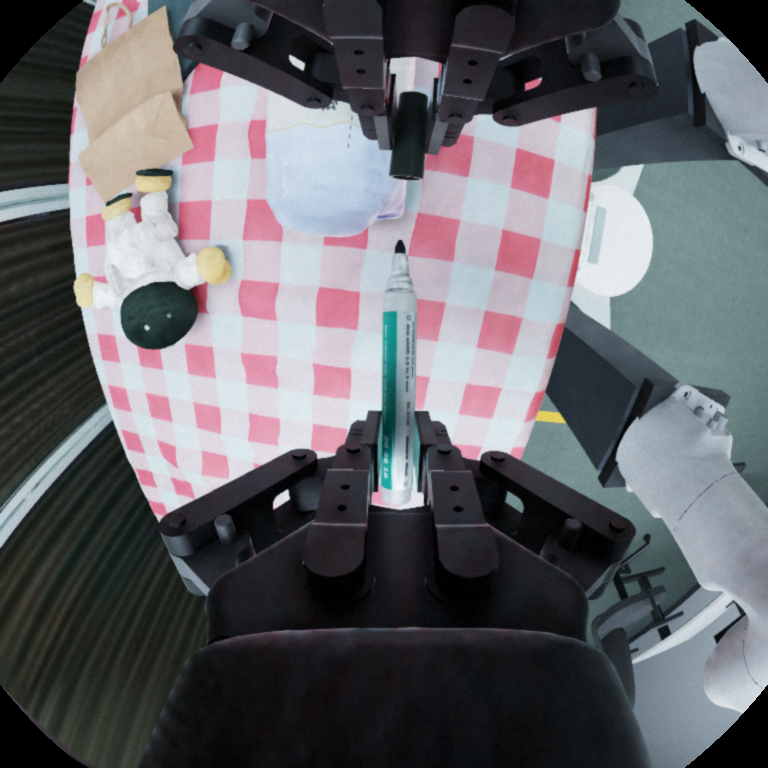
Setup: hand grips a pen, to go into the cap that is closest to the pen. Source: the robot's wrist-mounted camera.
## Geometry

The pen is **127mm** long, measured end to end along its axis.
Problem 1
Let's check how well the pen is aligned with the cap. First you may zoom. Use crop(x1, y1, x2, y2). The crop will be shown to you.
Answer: crop(320, 150, 490, 320)
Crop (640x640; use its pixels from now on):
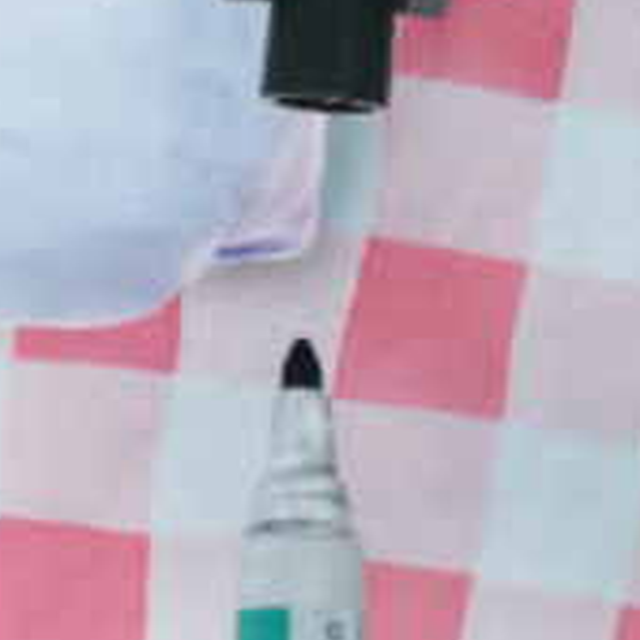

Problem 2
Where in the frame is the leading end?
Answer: (302, 339)

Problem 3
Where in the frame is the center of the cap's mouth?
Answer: (324, 105)

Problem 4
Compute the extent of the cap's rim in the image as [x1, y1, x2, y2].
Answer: [272, 98, 375, 113]

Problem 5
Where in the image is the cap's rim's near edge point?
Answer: (324, 99)

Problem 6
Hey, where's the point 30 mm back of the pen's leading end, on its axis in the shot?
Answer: (300, 569)

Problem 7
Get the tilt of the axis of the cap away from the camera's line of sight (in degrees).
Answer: 83.1°

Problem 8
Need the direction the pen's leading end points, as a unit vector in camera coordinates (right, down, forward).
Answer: [0.01, -0.99, -0.10]

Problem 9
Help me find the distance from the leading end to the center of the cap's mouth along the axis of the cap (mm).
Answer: 31 mm

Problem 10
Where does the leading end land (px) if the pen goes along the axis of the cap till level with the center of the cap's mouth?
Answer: (323, 104)

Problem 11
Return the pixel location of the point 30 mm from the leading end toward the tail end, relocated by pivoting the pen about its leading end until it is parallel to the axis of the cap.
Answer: (281, 564)

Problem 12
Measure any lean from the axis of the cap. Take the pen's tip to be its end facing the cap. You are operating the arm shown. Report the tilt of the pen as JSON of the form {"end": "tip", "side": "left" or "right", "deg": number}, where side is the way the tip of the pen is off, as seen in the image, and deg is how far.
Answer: {"end": "tip", "side": "left", "deg": 4.7}

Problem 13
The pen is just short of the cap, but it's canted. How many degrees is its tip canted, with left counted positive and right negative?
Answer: +4.7°

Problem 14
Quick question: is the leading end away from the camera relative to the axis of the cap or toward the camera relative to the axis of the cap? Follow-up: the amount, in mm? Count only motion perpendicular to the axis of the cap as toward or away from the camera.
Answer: Can't tell exactly from this view: probably between 10 mm toward and 7 mm away. A closer look or another angle would help.

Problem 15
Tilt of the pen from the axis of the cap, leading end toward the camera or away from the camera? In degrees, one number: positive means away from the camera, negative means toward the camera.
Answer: 22.4

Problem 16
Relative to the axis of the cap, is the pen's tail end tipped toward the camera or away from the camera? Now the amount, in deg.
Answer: Toward, 22.4°

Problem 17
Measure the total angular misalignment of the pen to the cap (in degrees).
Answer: 22.8°
